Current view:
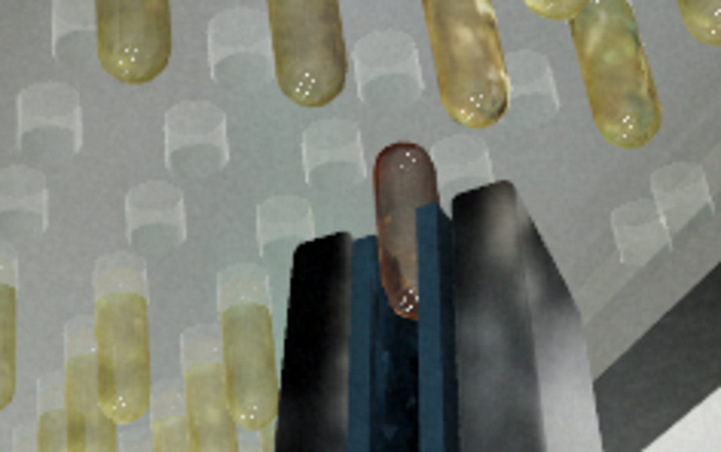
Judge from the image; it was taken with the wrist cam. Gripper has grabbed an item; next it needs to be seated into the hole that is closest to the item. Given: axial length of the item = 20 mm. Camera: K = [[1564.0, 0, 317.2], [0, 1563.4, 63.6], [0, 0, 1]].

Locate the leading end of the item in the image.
(401,148)
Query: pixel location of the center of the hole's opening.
(391,92)
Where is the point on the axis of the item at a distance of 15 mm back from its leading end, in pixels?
(414,272)
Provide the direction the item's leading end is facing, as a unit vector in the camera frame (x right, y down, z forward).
[-0.04, -0.71, 0.70]
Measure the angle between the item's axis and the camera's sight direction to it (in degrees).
49 degrees
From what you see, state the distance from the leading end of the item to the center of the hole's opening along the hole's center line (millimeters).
5.8 mm
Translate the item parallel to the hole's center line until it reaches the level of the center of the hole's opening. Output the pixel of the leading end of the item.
(393,100)
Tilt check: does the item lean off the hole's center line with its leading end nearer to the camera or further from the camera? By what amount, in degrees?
Further, 8 degrees
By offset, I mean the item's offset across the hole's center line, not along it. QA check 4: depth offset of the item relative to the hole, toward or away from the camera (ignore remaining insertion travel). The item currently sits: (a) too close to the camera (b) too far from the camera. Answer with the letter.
b
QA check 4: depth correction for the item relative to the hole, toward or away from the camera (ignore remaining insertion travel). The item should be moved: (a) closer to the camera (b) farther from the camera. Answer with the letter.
a
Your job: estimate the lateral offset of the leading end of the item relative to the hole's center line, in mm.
1.5 mm
